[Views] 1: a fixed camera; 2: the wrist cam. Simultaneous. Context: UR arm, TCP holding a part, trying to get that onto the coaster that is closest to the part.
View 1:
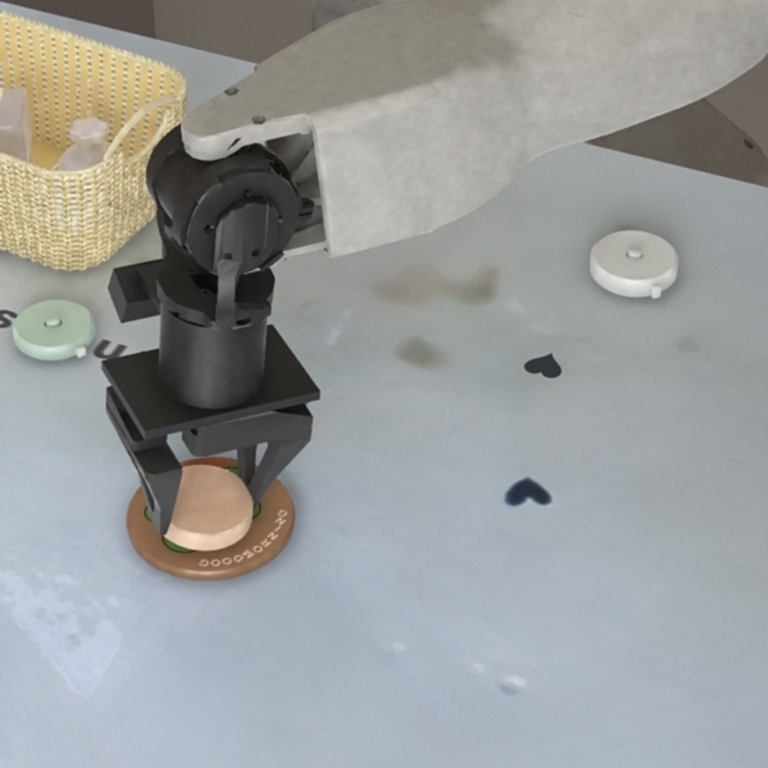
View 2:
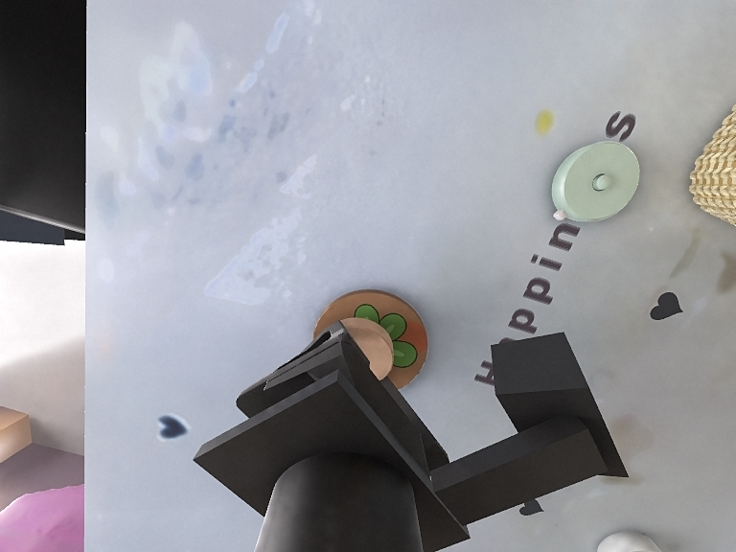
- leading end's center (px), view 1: [202, 515]
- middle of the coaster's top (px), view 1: [210, 512]
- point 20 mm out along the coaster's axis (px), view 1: [209, 487]
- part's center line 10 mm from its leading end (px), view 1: [203, 503]
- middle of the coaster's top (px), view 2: [369, 347]
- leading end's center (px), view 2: [357, 347]
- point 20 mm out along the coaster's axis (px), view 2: [368, 361]
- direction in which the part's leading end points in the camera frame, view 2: [0.07, -0.35, 0.93]
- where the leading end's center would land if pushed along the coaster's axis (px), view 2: [358, 343]
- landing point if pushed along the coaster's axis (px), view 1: [202, 523]
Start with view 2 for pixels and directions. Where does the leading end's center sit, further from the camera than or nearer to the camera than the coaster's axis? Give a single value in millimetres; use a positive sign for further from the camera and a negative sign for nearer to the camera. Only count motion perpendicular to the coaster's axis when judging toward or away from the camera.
-1.9
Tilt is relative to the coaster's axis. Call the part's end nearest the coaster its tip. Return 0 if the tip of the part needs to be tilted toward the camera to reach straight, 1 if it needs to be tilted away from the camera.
1
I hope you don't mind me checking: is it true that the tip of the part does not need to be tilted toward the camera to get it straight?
Yes
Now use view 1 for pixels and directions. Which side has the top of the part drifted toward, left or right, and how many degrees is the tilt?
Right, 6°
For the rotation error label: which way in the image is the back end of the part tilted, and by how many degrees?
Right, 6°
